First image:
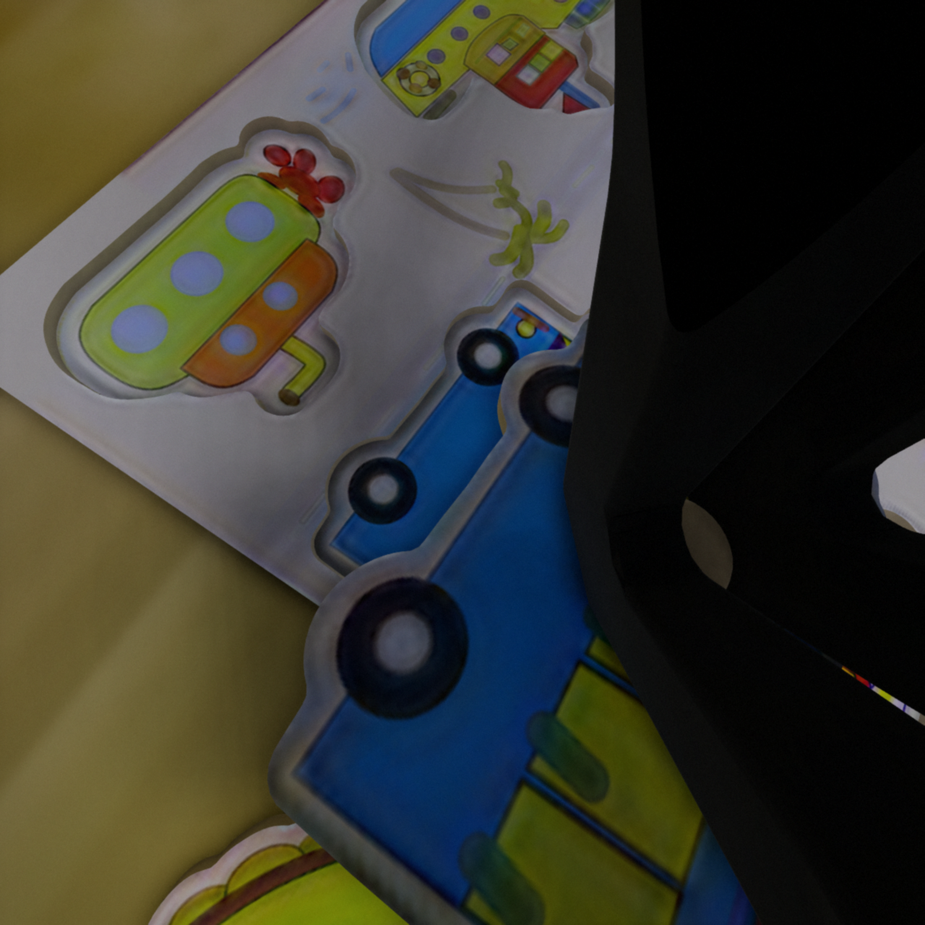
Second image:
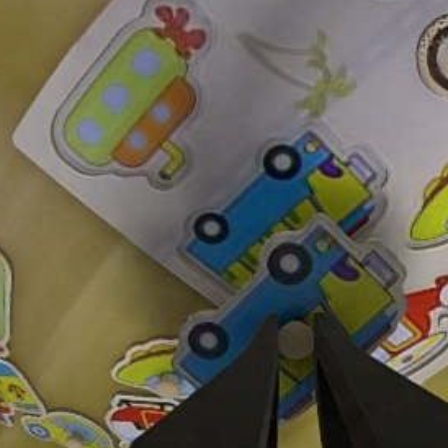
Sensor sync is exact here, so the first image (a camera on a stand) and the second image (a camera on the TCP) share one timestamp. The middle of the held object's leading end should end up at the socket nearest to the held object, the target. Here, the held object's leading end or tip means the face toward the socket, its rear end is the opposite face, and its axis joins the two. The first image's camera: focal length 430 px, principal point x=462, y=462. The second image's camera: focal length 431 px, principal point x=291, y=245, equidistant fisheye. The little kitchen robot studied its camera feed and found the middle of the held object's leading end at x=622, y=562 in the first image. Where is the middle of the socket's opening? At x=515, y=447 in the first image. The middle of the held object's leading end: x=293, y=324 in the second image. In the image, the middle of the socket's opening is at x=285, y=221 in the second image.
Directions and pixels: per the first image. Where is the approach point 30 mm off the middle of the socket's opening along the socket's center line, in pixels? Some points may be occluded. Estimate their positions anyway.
x=569, y=400

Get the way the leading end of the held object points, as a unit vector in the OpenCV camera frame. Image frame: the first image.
[-0.06, 0.44, 0.90]

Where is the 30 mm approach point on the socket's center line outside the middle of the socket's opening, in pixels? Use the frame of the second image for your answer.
x=290, y=263

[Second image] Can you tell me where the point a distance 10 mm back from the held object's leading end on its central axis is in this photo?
x=294, y=337

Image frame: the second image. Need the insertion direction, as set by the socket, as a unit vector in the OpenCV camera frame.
[-0.06, -0.47, 0.88]

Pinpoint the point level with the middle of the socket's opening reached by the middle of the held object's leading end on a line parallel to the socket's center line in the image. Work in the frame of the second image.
x=287, y=272

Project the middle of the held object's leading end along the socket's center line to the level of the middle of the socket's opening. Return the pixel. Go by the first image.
x=542, y=554

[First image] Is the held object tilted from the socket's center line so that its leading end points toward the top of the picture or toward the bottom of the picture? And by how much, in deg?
16° down

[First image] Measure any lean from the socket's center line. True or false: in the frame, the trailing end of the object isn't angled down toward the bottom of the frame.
True

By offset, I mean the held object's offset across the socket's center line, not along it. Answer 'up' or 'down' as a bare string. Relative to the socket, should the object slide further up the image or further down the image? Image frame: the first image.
up

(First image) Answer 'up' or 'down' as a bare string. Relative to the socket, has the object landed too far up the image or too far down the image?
down
